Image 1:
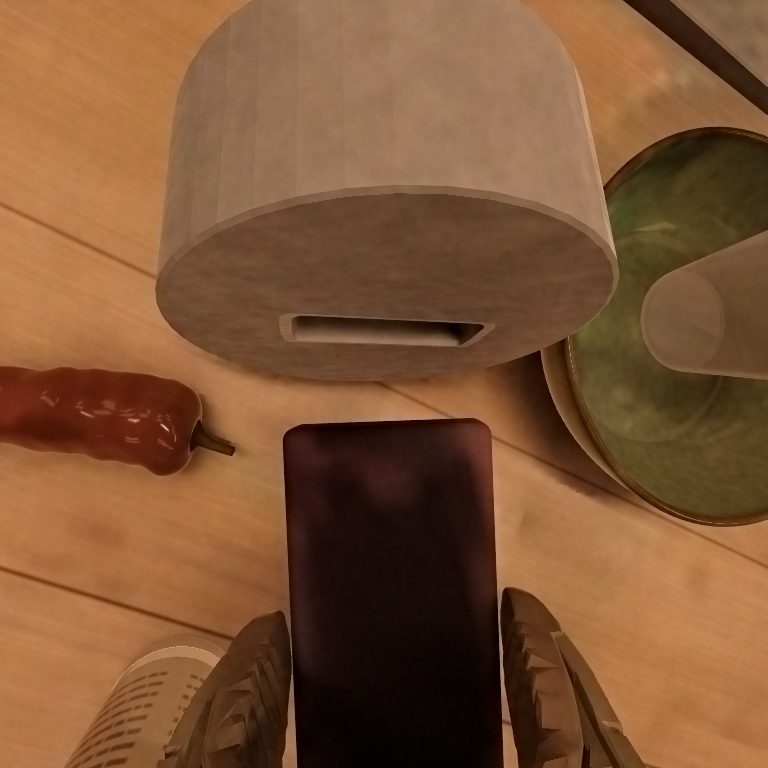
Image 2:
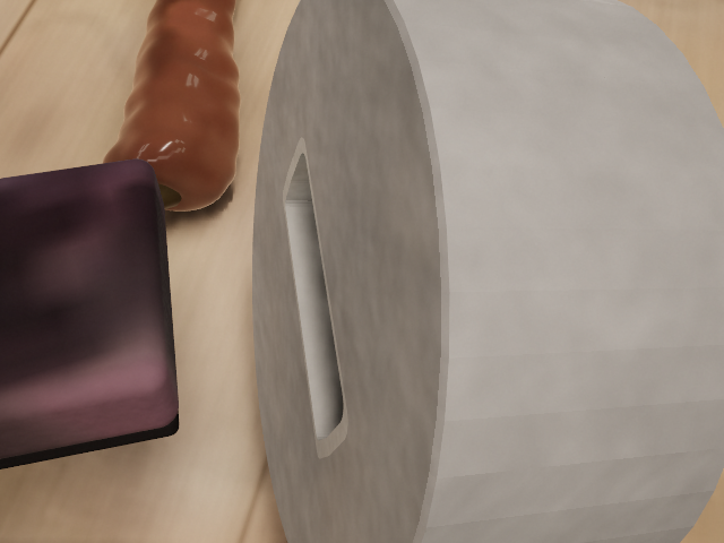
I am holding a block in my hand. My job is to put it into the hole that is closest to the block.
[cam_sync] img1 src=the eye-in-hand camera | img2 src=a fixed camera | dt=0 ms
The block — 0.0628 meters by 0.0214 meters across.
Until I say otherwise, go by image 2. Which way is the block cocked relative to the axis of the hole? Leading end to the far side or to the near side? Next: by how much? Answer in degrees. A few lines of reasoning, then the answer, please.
If it were straight, the block would be seen about 85° from end-on
It's seen about 96° from end-on
Its tail end leans 96 - 85 = 11° to the far side, so its leading end points to the near side
So: 11° to the near side

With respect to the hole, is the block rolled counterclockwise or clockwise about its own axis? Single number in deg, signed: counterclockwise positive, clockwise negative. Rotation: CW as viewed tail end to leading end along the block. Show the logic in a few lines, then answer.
Across its leading end, its midline runs from (161, 187) to (176, 408)
Matched to the hole, that would run from (153, 164) to (184, 425)
So it's rolled about 15° counterclockwise
So: 15

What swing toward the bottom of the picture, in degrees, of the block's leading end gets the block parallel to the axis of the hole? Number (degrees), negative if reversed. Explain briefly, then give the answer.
Leading end at (167, 284)
30 mm back along its center line: (17, 309)
If it were straight, that would be at (9, 285)
The difference has a component of 23.7 px toward the bottom of the picture
At about 5.04 px/mm, that's 23.7 / 5.04 = 4.7 mm
Its tail end leans asin(4.7 / 30) = 9° that way, so its leading end points toward the top of the picture
So: 9
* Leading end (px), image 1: (386, 421)
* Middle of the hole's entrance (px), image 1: (387, 332)
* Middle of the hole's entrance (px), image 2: (310, 292)
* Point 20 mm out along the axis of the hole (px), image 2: (219, 294)
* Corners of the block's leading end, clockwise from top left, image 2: (152, 154), (169, 217), (186, 435), (165, 378)
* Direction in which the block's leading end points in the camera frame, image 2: [0.98, -0.17, 0.14]
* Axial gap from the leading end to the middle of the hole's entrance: 30.7 mm
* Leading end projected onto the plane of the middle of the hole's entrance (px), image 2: (310, 282)
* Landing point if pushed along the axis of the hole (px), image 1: (382, 331)
